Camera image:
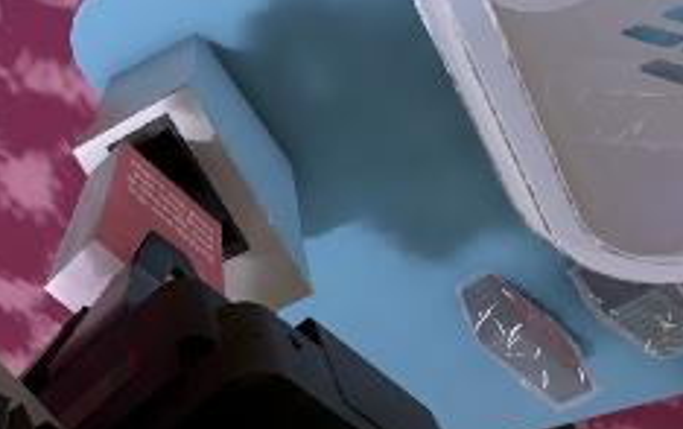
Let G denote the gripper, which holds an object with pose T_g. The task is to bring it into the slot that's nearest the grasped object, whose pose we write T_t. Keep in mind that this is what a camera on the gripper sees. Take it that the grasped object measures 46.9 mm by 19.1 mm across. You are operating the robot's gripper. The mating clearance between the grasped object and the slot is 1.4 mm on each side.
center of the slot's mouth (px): (178, 198)
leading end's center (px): (154, 200)
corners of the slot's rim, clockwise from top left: (118, 156), (169, 127), (238, 239), (188, 265)
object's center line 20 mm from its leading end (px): (151, 227)
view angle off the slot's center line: 22°
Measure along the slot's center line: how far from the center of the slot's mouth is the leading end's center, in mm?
Hard to tell from this far: roughly 0 to 17 mm. A closer look would help.
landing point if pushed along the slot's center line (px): (157, 191)
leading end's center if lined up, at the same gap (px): (176, 207)
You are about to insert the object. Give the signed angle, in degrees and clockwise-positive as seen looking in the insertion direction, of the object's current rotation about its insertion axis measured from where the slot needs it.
-15°
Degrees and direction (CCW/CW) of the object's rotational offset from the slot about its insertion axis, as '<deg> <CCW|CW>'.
15 CCW
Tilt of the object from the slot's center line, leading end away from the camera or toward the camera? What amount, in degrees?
toward, 3°
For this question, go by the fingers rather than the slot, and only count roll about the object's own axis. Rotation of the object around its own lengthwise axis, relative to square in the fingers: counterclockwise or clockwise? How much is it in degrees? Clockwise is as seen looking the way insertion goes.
0°
